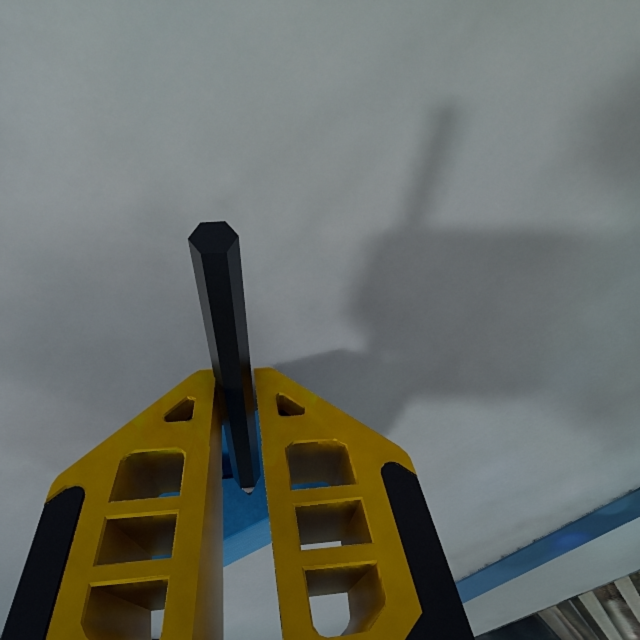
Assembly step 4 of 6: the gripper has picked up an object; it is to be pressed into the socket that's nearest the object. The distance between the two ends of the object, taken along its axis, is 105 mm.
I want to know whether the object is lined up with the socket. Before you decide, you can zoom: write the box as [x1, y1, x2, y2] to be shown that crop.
[150, 390, 320, 560]
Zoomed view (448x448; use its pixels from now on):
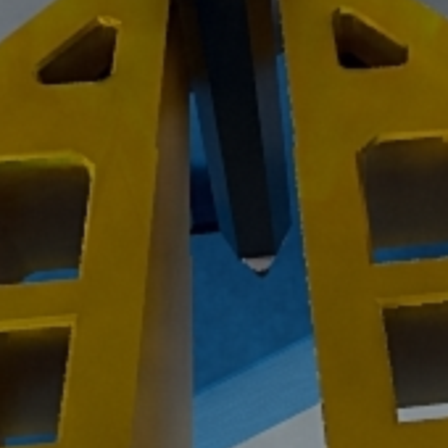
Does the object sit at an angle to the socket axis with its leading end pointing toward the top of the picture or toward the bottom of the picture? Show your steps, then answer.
Leading end at (262, 273)
50 mm back along its center line: (232, 60)
If it were straight, that would be at (249, 126)
The difference has a component of 67.8 px toward the top of the picture
At about 11.54 px/mm, that's 67.8 / 11.54 = 5.9 mm
Its rear end leans asin(5.9 / 50) = 7° that way, so its leading end points toward the bottom of the picture
Answer: down
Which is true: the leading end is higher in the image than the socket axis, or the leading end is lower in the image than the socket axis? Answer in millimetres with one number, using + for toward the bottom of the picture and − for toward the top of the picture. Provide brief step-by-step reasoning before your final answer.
Leading end at (262, 273), socket at (203, 195)
Gap along the axis ≈ 5.4 mm
Pushed straight in, it lands at (263, 284)
Its miss has a component of 87.5 px toward the bottom of the picture
Scale that way ≈ 8.79 px/mm
Offset = 87.5 / 8.79 = 10.0 mm
Answer: 10.0
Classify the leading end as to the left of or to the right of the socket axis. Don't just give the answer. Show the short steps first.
Leading end at (262, 273), socket at (203, 195)
Gap along the axis ≈ 5.4 mm
Pushed straight in, it lands at (263, 284)
Its miss has a component of 66.0 px right
Scale that way ≈ 8.8 px/mm
Offset = 66.0 / 8.8 = 7.5 mm
Answer: right
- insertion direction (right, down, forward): [-0.08, 0.50, 0.86]
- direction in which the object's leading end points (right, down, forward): [-0.05, 0.60, 0.80]
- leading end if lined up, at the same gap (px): (200, 182)
